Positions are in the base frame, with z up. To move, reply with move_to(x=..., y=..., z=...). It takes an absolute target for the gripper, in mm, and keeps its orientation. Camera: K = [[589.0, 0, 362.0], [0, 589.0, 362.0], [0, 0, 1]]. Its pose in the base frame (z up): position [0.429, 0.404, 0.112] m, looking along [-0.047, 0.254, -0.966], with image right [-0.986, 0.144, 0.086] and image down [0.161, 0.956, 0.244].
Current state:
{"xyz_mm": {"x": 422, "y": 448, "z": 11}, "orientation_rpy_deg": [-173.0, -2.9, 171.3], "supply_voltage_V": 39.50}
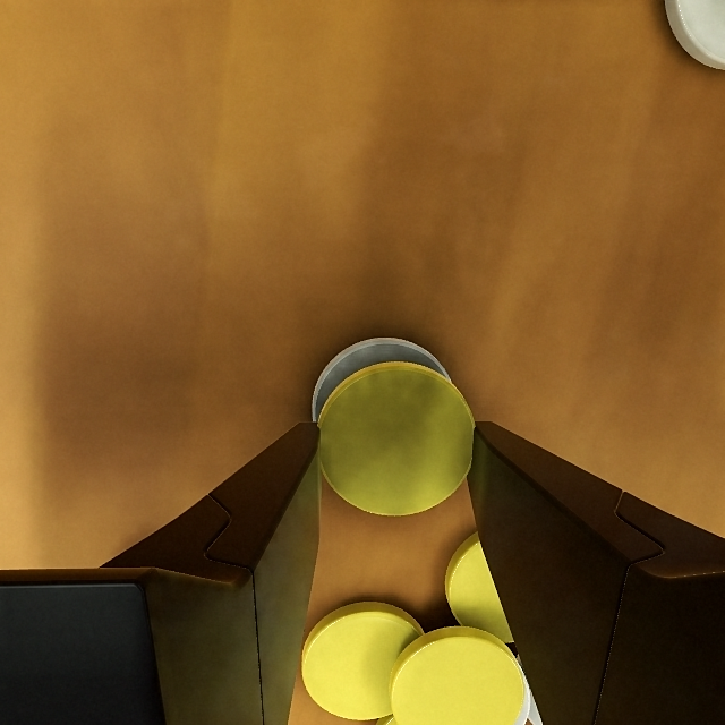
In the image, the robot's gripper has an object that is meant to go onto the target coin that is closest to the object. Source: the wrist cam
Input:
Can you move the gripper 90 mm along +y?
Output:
move_to(x=422, y=538, z=11)
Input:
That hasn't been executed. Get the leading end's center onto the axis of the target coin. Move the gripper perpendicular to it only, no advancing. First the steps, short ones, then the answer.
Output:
Now at {"x": 422, "y": 448, "z": 11}
Move by {"x": 0, "y": -2, "z": 0}
x: 422 + 0 = 422
y: 448 - 2 = 446
z: 11 + 0 = 11
Answer: move_to(x=422, y=446, z=11)
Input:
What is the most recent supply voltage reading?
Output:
39.50 V
